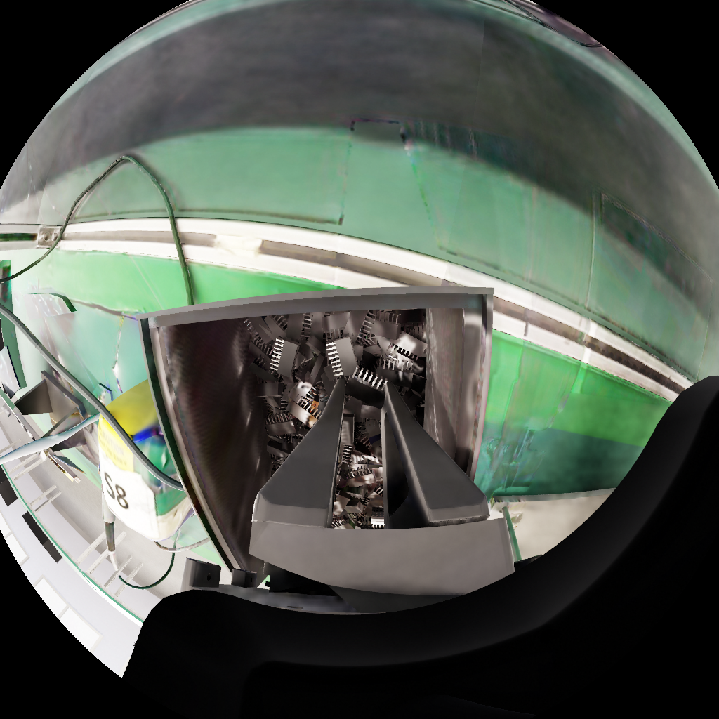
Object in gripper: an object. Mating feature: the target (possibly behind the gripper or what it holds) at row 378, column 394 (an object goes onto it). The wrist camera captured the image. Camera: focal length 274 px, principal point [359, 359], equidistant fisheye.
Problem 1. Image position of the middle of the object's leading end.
[368, 385]
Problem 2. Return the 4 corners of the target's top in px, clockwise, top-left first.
[376, 368], [413, 373], [411, 387], [374, 383]
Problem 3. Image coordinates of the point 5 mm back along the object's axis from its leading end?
[368, 389]
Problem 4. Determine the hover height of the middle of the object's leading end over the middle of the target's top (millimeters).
19 mm
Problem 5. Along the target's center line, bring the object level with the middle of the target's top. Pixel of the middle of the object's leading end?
[370, 373]
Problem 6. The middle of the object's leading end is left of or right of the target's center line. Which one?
Left
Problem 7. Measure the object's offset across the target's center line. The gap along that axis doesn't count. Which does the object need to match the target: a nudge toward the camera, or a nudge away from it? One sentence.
It needs a nudge away from the camera.
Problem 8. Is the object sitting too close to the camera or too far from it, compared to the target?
Too close
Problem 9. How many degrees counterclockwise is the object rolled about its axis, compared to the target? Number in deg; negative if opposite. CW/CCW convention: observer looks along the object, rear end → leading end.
-18.9
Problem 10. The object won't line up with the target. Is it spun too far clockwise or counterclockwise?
It's spun 18.9° too far clockwise.
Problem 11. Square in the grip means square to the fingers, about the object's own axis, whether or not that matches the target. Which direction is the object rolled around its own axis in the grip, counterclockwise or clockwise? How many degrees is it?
Clockwise, 19.8°
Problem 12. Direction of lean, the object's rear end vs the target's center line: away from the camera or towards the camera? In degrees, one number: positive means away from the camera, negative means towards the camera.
1.3
